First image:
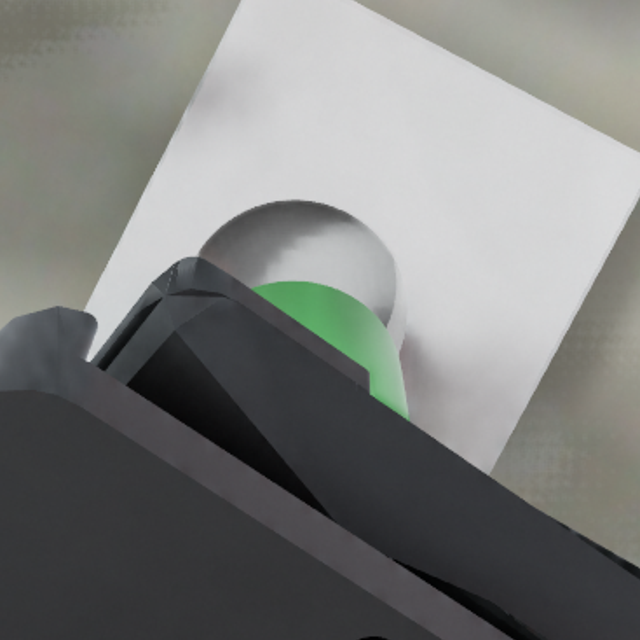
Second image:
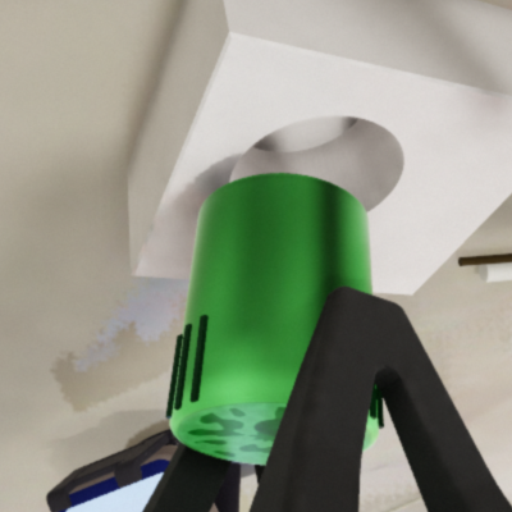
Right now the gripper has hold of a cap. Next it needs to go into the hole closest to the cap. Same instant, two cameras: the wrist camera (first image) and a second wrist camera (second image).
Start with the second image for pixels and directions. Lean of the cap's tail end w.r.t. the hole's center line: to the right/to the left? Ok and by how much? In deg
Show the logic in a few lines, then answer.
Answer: Leading end at [283, 225]
30 mm back along its center line: [277, 356]
If it were straight, that would be at [309, 353]
The difference has a component of 32.0 px to the left
At about 5.31 px/mm, that's 32.0 / 5.31 = 6.0 mm
Its tail end leans asin(6.0 / 30) = 12° that way, so its leading end points to the right
Answer: left, 12 deg

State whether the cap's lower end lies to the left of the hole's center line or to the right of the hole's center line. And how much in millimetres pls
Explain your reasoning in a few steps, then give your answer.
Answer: Leading end at [283, 225], hole at [317, 179]
Gap along the axis ≈ 10.7 mm
Pushed straight in, it lands at [275, 187]
Its miss has a component of 42.4 px to the left
Scale that way ≈ 4.45 px/mm
Offset = 42.4 / 4.45 = 9.5 mm
Answer: left, 9.5 mm
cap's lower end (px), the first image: [293, 381]
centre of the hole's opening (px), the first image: [294, 312]
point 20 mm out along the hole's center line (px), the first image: [293, 337]
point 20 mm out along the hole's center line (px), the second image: [336, 253]
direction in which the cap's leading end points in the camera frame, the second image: [0.03, -0.80, 0.60]
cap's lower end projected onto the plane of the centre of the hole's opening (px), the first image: [293, 365]
